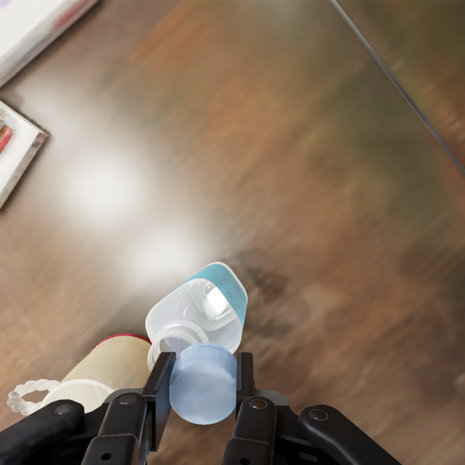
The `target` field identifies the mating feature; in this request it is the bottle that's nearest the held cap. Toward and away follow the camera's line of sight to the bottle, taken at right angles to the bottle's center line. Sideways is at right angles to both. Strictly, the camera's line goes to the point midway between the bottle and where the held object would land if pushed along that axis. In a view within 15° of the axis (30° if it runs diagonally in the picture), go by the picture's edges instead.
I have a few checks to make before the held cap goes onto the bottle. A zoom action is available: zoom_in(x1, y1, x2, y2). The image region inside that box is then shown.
zoom_in(70, 260, 270, 460)
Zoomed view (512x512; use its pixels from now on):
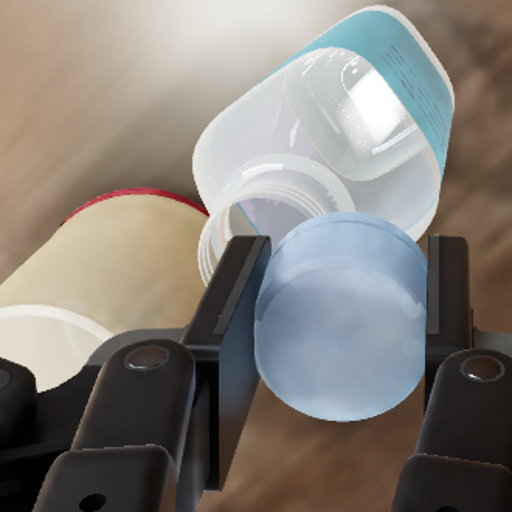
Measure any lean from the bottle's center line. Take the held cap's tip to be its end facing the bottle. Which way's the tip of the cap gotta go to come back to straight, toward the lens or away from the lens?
Away
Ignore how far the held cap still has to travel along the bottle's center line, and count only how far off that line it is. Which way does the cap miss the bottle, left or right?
right
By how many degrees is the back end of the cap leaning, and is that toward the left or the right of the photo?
7°, toward the right.
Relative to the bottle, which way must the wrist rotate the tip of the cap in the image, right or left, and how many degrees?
Right, 7 degrees
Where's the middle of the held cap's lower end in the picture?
(348, 288)
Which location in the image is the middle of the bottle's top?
(263, 260)
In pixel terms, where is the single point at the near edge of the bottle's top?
(293, 200)
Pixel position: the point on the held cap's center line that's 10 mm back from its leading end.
(343, 322)
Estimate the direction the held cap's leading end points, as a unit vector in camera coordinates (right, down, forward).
[0.02, -0.17, 0.99]
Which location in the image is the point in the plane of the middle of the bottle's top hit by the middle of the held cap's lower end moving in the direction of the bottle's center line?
(357, 264)
